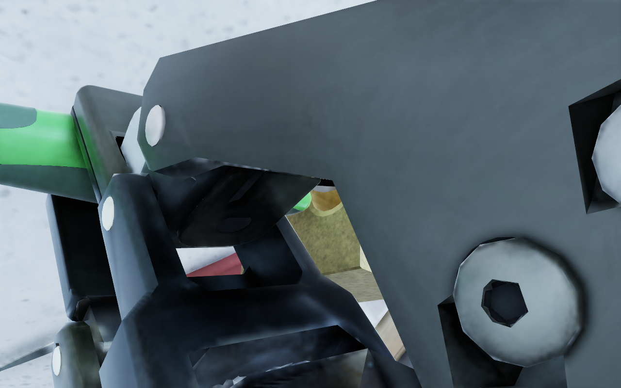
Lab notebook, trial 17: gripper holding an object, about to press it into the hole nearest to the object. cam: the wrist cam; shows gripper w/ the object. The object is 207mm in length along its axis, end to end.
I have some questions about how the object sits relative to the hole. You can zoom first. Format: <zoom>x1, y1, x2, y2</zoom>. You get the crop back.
<zoom>270, 140, 410, 280</zoom>
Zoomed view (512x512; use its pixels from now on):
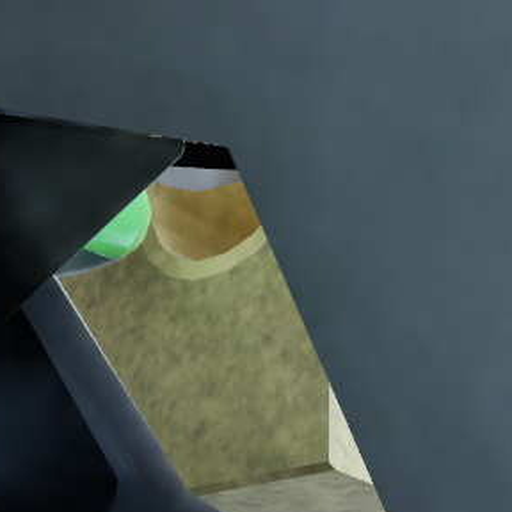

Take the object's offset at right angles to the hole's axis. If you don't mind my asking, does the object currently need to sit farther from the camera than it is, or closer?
closer

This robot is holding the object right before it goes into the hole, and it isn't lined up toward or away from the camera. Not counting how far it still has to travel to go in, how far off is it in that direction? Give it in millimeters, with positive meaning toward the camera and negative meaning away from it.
-3.2 mm

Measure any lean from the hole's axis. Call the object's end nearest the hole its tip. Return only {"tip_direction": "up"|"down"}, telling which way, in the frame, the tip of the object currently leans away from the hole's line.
{"tip_direction": "up"}

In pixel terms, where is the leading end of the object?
(138, 217)

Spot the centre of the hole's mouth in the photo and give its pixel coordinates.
(218, 176)

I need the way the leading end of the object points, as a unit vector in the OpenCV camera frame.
[0.74, 0.14, 0.66]

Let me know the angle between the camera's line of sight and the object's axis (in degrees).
49°

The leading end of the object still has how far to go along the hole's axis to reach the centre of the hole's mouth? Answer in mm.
3.2 mm

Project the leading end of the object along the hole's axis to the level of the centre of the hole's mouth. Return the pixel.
(163, 229)

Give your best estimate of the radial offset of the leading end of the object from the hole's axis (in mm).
7.3 mm
